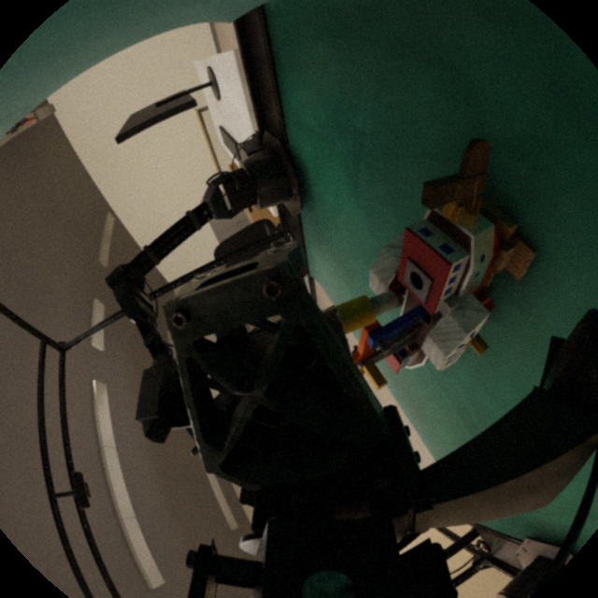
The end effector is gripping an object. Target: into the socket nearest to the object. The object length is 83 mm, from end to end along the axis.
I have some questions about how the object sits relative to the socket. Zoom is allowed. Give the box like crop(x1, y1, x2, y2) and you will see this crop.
crop(340, 240, 480, 380)
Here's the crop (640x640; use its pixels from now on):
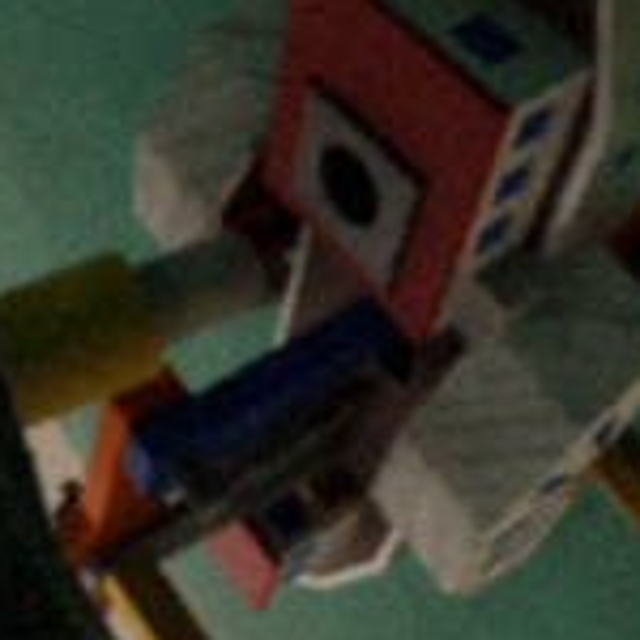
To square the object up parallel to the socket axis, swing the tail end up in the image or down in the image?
down
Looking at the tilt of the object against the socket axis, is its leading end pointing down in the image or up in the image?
down
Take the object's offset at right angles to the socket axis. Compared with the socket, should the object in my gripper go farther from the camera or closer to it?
It should go closer to the camera.
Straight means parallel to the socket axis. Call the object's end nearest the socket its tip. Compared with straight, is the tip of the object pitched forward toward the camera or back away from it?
The tip is pitched forward toward the camera.
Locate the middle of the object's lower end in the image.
(249, 265)
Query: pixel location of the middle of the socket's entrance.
(348, 186)
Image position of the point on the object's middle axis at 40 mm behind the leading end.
(28, 355)
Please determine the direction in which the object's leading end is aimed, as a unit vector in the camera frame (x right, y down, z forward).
[0.93, -0.36, -0.02]
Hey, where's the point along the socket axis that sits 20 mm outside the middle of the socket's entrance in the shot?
(255, 238)
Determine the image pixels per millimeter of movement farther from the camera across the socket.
3.3
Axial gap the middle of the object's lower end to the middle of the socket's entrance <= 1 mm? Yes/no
no
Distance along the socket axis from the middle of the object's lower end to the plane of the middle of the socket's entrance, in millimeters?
17.0 mm
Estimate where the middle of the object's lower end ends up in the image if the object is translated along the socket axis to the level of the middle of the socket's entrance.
(325, 222)
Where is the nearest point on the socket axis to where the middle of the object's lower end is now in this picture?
(269, 229)
